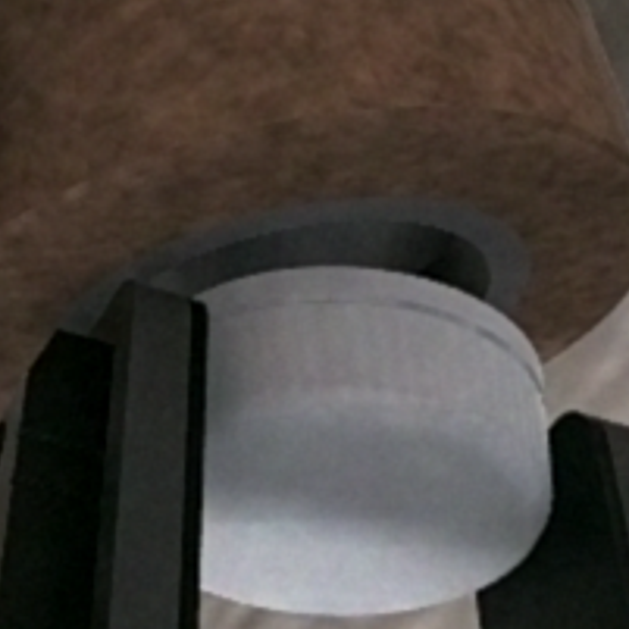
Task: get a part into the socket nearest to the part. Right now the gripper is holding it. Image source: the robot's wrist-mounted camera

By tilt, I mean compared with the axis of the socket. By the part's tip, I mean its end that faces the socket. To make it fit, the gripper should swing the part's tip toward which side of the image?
Left
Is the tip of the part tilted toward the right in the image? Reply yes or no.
yes
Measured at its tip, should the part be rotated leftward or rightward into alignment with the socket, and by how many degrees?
Leftward, 12°
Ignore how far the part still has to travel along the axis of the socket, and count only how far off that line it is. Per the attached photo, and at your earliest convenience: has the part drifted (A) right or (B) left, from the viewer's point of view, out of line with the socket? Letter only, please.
A
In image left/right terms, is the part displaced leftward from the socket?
No
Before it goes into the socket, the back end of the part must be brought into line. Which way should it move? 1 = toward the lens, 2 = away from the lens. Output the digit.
2
